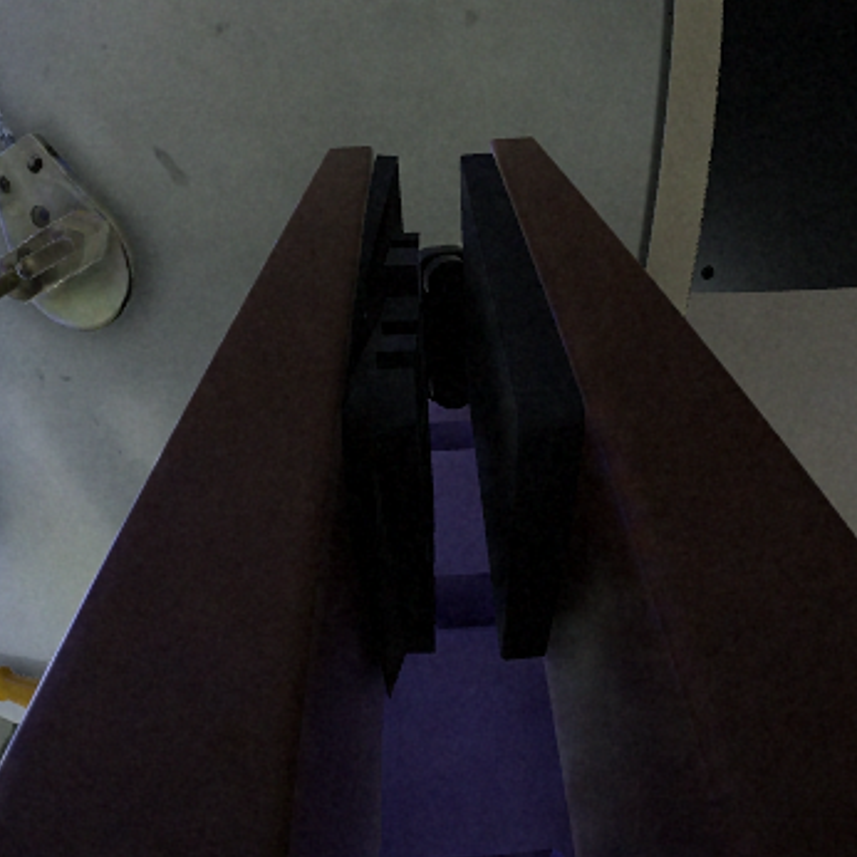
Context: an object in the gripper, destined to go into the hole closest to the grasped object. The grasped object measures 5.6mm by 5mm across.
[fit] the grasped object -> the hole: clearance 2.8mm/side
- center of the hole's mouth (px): (472, 599)
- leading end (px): (450, 400)
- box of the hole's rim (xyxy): [429, 571, 515, 628]
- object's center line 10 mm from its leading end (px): (447, 317)
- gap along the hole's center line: 34.1 mm
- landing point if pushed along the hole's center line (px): (455, 609)
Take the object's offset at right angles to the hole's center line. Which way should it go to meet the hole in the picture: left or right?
Right
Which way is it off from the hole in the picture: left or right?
Left
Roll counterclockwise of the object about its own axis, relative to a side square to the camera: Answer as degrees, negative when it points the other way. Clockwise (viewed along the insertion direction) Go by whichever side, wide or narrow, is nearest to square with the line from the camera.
+12.7
